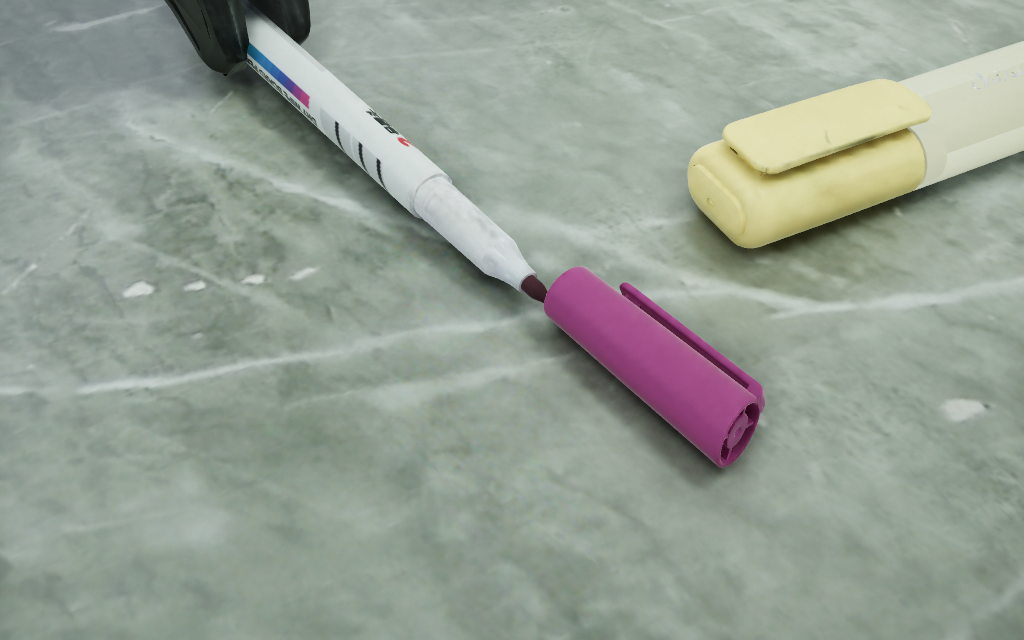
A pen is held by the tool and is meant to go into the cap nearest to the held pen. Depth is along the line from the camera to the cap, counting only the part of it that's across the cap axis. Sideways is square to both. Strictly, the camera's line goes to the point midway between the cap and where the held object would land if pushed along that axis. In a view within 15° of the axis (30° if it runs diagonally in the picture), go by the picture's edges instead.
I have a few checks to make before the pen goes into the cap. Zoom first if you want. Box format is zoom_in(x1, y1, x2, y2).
zoom_in(450, 210, 630, 390)
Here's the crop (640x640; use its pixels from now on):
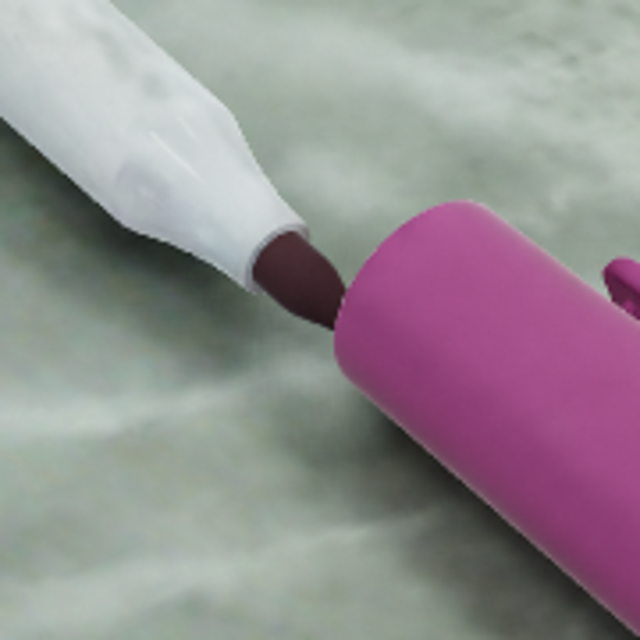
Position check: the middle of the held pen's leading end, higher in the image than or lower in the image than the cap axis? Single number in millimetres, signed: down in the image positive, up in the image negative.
3.2
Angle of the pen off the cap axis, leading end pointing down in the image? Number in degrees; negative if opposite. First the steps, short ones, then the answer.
Leading end at (350, 323)
20 mm back along its center line: (103, 103)
If it were straight, that would be at (101, 115)
The difference has a component of 10.9 px up in the image
At about 19.5 px/mm, that's 10.9 / 19.5 = 0.6 mm
Its tail end leans asin(0.6 / 20) = 2° that way, so its leading end points down in the image
So: 2
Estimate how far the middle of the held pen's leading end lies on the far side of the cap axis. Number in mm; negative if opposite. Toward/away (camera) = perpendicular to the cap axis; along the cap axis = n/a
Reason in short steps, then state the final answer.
Leading end at (350, 323), cap at (417, 293)
Gap along the axis ≈ 0.9 mm
Pushed straight in, it lands at (361, 333)
Its miss has a component of 17.4 px toward the camera
Scale that way ≈ 11.3 px/mm
Offset = 17.4 / 11.3 = 1.5 mm
So: -1.5
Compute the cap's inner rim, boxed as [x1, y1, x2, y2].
[344, 211, 489, 374]
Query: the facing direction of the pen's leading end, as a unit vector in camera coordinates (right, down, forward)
[0.61, 0.57, -0.54]
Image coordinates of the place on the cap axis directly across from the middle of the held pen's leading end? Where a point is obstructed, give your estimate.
(405, 283)
